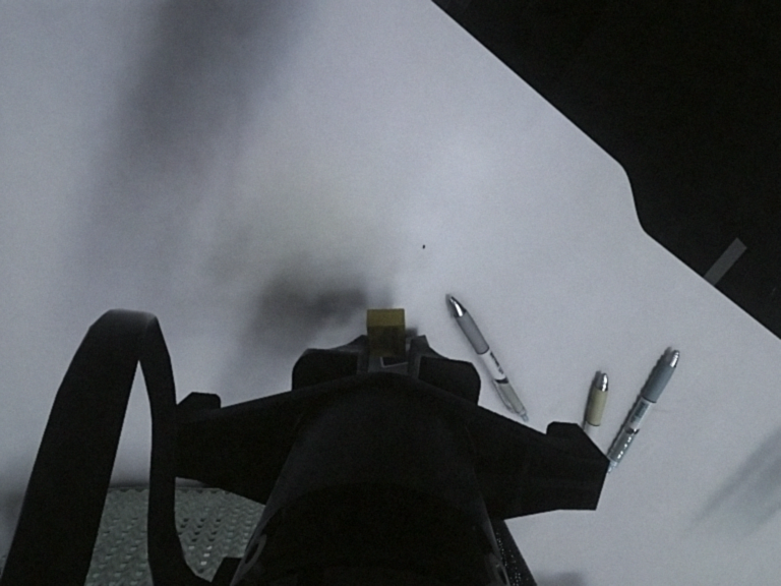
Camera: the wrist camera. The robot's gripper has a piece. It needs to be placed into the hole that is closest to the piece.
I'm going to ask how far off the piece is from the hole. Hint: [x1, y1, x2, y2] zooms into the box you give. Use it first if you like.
[320, 290, 470, 440]
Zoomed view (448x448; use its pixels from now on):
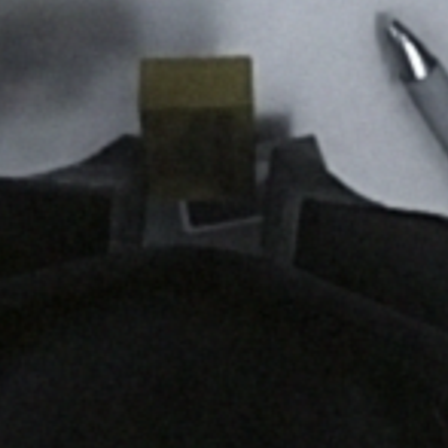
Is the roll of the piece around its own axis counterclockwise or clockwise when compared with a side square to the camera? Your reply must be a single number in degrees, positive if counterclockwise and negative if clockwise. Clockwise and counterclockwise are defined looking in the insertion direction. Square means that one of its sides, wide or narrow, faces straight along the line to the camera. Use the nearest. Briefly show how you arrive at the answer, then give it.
Across its leading end, its midline runs from (152, 178) to (253, 174)
Square to the camera, that would run from (152, 180) to (253, 172)
So it's rolled about 2° clockwise
=> -2
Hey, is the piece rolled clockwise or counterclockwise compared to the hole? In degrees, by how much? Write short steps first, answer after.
Across its leading end, its midline runs from (152, 178) to (253, 174)
Matched to the hole, that would run from (152, 185) to (252, 167)
So it's rolled about 9° clockwise
=> clockwise, 9°
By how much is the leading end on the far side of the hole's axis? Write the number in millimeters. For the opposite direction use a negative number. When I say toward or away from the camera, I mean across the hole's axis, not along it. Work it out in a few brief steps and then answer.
Leading end at (202, 176), hole at (236, 194)
Gap along the axis ≈ 17.9 mm
Pushed straight in, it lands at (206, 231)
Its miss has a component of 35.5 px to the near side
Scale that way ≈ 3.47 px/mm
Offset = 35.5 / 3.47 = 10.2 mm
=> -10.2
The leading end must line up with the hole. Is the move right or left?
right
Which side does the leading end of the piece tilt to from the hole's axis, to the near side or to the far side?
far side
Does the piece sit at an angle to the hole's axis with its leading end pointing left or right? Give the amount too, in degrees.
0°
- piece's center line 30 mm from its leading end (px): (196, 88)
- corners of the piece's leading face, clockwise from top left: (152, 153), (252, 149), (255, 200), (151, 204)
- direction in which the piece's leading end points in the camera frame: [0.03, 0.68, 0.73]
